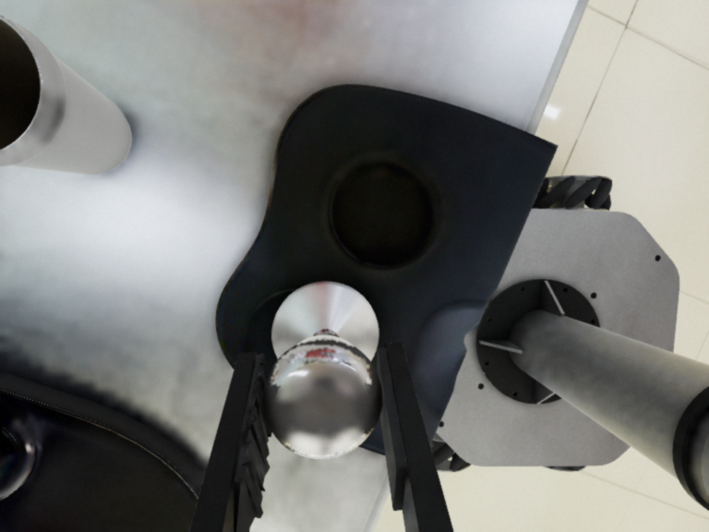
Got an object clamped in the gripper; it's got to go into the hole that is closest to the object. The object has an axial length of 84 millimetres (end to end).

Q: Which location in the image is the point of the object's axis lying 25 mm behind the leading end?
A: (325, 348)
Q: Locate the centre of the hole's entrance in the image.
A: (299, 345)
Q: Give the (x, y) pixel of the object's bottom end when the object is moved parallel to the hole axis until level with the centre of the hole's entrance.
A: (326, 327)
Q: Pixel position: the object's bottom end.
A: (325, 332)
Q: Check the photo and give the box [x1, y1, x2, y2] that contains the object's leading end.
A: [273, 281, 377, 381]
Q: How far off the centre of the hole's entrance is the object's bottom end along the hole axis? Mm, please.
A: 11 mm
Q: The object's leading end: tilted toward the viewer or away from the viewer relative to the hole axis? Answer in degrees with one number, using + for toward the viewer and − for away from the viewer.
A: 4
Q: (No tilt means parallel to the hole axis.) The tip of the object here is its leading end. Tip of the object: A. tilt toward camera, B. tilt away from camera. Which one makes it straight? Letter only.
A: B
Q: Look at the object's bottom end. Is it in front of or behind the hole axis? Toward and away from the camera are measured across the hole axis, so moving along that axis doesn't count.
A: In front
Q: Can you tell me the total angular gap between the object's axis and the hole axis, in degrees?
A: 4
